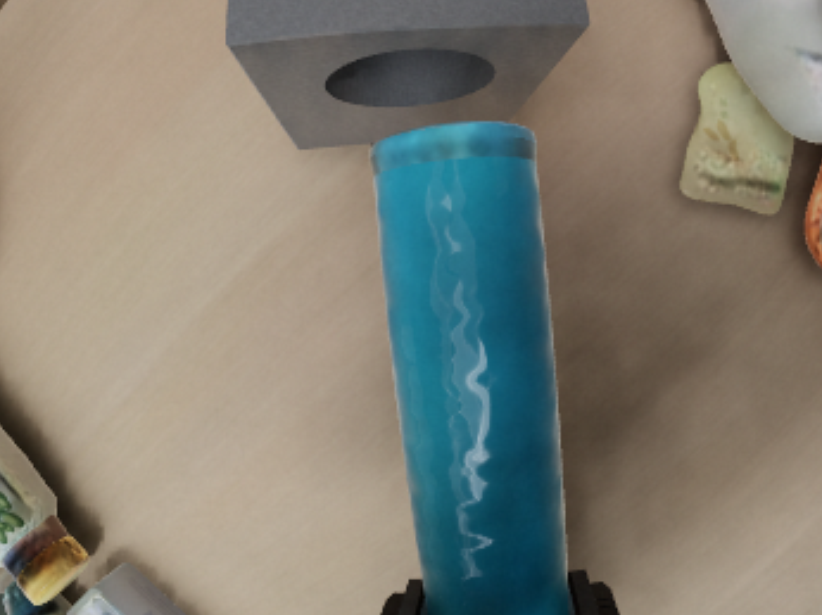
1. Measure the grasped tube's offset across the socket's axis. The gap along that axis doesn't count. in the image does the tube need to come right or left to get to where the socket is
left
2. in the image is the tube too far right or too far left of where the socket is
too far right
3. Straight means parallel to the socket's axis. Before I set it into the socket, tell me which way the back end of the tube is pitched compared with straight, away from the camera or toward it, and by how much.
Away from the camera by 1.7°
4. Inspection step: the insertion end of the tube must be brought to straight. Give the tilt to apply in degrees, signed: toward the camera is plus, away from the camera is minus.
-1.7°
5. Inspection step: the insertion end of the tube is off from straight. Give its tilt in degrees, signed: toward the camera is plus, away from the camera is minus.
1.7°
